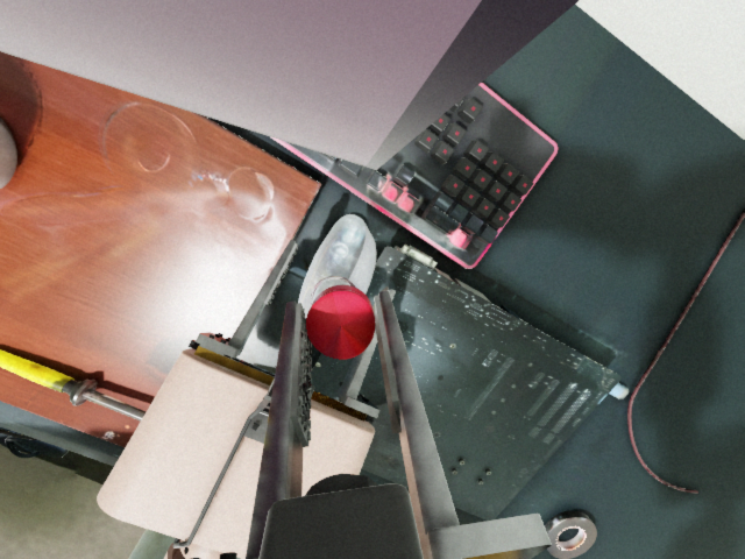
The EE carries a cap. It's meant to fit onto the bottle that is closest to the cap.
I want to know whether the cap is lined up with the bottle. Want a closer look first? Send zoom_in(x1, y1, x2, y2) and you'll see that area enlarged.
zoom_in(260, 220, 390, 350)
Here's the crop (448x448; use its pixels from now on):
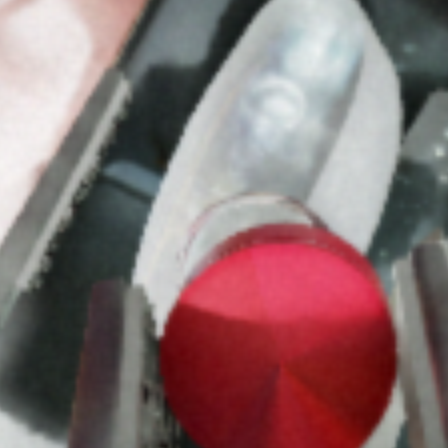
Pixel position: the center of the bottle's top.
(256, 306)
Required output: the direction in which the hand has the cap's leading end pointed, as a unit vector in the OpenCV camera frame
[-0.06, -0.11, 0.99]
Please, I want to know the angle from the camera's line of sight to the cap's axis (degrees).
12°
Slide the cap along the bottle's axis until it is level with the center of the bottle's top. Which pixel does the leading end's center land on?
(285, 277)
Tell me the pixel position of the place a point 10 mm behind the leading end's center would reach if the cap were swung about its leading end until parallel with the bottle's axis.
(283, 358)
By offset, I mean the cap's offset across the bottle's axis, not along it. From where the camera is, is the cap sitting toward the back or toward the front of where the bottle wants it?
front
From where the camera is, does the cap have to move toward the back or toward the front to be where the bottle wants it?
back
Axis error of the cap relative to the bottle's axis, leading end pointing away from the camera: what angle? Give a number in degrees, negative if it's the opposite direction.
8
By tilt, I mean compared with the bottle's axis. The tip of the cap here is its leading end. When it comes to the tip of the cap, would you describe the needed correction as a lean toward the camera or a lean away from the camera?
Toward
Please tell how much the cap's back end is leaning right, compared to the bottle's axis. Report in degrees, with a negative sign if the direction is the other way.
-1
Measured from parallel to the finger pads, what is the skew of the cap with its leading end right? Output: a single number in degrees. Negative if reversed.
1
